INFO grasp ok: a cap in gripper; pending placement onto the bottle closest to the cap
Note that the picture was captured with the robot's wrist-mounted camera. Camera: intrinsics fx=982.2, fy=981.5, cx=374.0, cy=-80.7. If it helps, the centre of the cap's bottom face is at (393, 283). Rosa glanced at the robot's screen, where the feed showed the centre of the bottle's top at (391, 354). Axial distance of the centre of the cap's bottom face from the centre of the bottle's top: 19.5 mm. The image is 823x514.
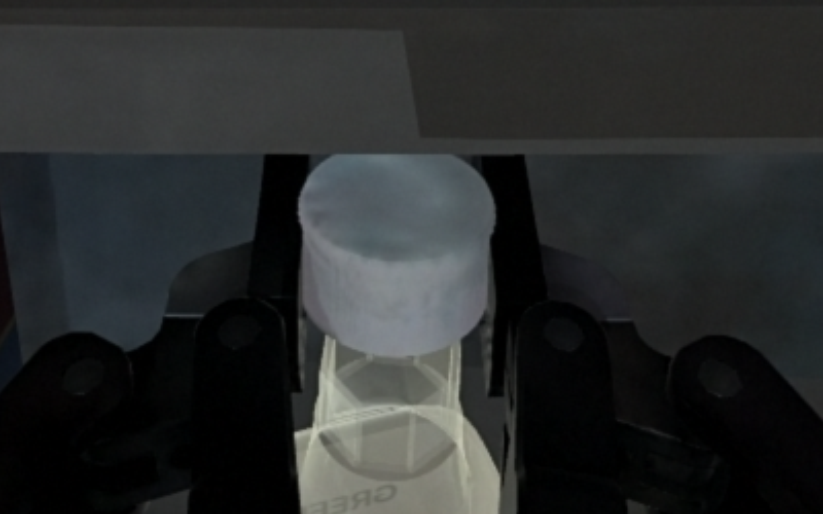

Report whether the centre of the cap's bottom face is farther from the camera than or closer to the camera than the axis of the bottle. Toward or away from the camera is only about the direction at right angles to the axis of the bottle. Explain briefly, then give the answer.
Lower end at (393, 283), bottle at (391, 354)
Gap along the axis ≈ 19.5 mm
Pushed straight on, it lands at (388, 374)
Its miss has a component of 20.1 px closer to the camera
Scale that way ≈ 4.75 px/mm
Offset = 20.1 / 4.75 = 4.2 mm
=> Closer
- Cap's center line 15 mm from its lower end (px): (396, 205)
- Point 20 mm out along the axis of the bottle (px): (396, 262)
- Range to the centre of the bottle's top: 18.3 cm
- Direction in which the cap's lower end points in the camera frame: [-0.02, 0.93, 0.36]
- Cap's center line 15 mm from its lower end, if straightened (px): (397, 206)
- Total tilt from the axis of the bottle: 1°
